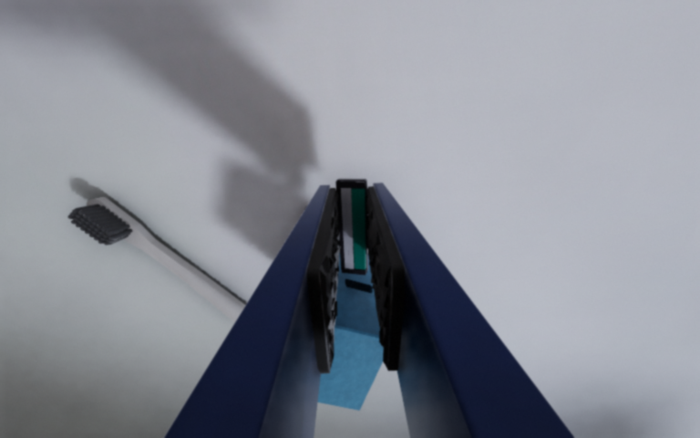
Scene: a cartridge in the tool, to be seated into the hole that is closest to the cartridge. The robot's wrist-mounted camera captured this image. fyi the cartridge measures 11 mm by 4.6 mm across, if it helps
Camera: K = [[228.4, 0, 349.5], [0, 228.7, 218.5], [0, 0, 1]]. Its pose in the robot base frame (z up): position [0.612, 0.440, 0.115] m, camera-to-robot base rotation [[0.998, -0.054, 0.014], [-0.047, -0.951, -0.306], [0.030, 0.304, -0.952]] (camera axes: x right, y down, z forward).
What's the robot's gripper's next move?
Tilt the cartridge's tail end 19° right and 9° to the far side, pivoting on its leading end. Twist it 15° counterclockwise, as seen from its tail end. Move the cartridge 3.9 mm right and 1.8 mm to the far side. Then guide it straight in.

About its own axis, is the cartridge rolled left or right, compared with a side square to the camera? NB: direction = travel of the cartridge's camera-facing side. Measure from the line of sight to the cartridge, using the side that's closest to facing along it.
left

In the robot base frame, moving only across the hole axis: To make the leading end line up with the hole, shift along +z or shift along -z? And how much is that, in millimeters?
-z, 0.7 mm

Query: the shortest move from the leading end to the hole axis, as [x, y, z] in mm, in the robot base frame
[3.9, -1.5, -0.7]

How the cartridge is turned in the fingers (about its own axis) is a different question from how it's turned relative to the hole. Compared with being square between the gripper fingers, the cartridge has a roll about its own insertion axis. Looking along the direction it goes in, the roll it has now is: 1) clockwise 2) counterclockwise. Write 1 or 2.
1

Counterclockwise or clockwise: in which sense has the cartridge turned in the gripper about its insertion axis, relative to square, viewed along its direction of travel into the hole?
Clockwise
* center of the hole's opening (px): [358, 285]
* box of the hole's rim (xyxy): [345, 278, 372, 293]
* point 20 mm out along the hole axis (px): [374, 244]
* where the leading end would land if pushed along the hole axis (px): [349, 284]
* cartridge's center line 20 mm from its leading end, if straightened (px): [370, 228]
